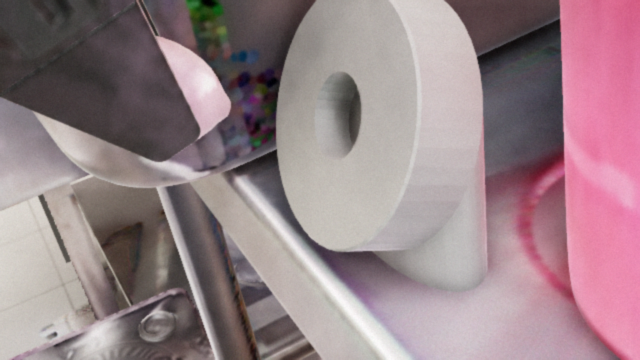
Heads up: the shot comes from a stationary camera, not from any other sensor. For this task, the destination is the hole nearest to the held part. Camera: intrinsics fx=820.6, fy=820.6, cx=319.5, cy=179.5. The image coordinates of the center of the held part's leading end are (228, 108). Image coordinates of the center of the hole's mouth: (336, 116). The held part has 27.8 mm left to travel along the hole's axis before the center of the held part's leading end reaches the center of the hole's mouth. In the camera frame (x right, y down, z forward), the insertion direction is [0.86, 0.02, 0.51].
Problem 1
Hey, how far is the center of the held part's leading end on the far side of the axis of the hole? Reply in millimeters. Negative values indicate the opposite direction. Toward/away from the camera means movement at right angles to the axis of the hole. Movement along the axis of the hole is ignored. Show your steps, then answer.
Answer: Leading end at (228, 108), hole at (336, 116)
Gap along the axis ≈ 27.8 mm
Pushed straight in, it lands at (336, 116)
Its miss has a component of 0.8 px farther from the camera
Scale that way ≈ 2.19 px/mm
Offset = 0.8 / 2.19 = 0.4 mm
=> 0.4
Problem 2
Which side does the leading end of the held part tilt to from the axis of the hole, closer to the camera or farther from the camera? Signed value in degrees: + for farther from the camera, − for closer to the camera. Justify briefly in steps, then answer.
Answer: If it were straight, the held part would be seen about 66° from end-on
It's seen about 63° from end-on
Its tail end leans 66 - 63 = 3° closer to the camera, so its leading end points farther from the camera
=> 3
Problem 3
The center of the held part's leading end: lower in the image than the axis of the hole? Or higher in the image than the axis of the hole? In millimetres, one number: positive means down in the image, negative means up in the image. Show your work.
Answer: Leading end at (228, 108), hole at (336, 116)
Gap along the axis ≈ 27.8 mm
Pushed straight in, it lands at (336, 116)
Its miss has a component of 0.1 px down in the image
Scale that way ≈ 4.23 px/mm
Offset = 0.1 / 4.23 = 0.0 mm
=> 0.0
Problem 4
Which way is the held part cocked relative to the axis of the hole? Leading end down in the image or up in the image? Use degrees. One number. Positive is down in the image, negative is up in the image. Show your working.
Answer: Leading end at (228, 108)
10 mm back along its center line: (186, 100)
If it were straight, that would be at (185, 105)
The difference has a component of 5.4 px up in the image
At about 4.7 px/mm, that's 5.4 / 4.7 = 1.1 mm
Its tail end leans asin(1.1 / 10) = 6° that way, so its leading end points down in the image
=> 6
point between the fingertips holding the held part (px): (166, 120)
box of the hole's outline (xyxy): [314, 71, 361, 160]
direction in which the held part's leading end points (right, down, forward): [0.82, 0.13, 0.56]
